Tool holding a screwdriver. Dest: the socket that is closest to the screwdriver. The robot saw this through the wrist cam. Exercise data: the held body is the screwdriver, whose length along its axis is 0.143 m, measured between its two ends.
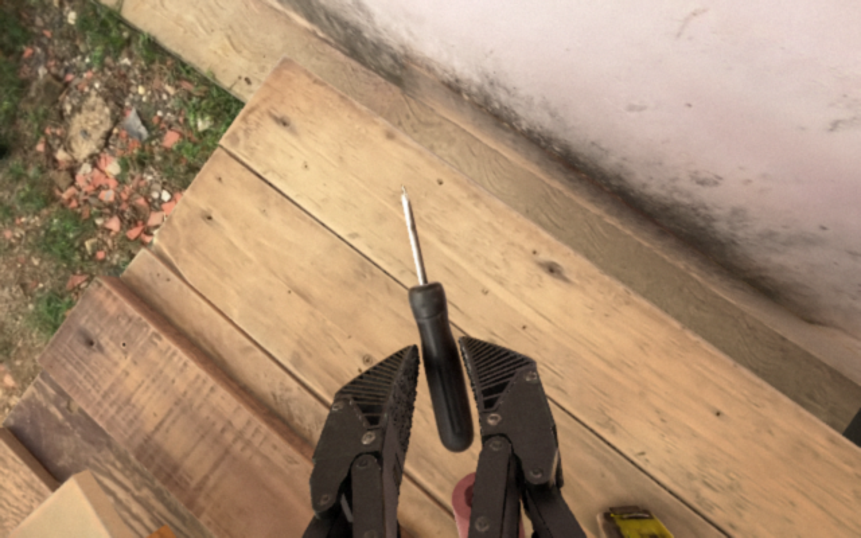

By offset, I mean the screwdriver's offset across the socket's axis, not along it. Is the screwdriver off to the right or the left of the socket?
It's off to the left.
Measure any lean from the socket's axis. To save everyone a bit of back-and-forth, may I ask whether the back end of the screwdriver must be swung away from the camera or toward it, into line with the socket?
Toward
